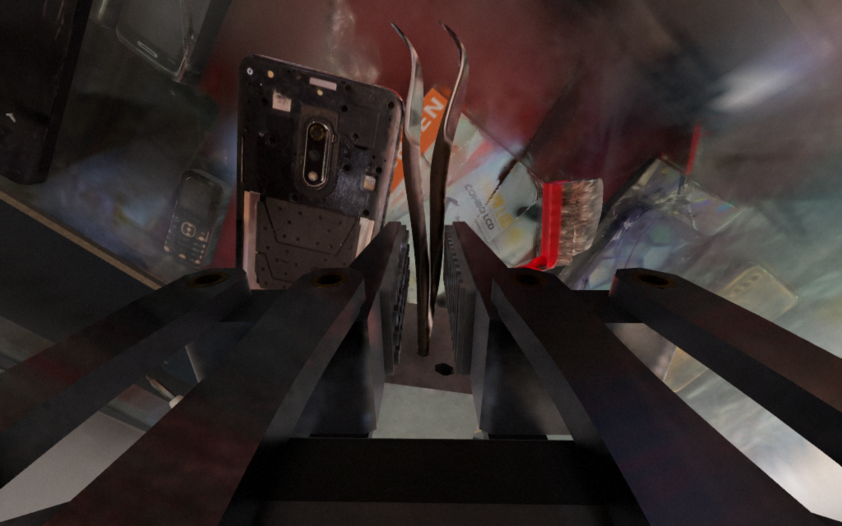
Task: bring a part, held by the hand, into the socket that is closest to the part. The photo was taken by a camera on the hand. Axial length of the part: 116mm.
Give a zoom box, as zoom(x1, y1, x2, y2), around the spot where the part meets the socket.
zoom(370, 280, 480, 390)
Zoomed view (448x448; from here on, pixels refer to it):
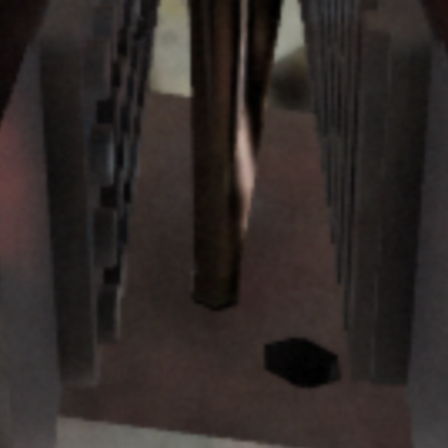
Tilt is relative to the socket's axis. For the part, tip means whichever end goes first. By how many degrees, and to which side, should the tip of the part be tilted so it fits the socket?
7° to the left
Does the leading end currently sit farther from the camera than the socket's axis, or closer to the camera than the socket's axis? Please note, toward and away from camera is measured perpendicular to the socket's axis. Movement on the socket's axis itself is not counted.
farther
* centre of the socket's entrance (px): (301, 362)
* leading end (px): (215, 296)
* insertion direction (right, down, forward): [-0.15, 0.93, 0.33]
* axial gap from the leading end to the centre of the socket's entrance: 1.5 mm
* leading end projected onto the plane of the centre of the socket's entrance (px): (213, 307)
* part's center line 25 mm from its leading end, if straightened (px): (254, 83)
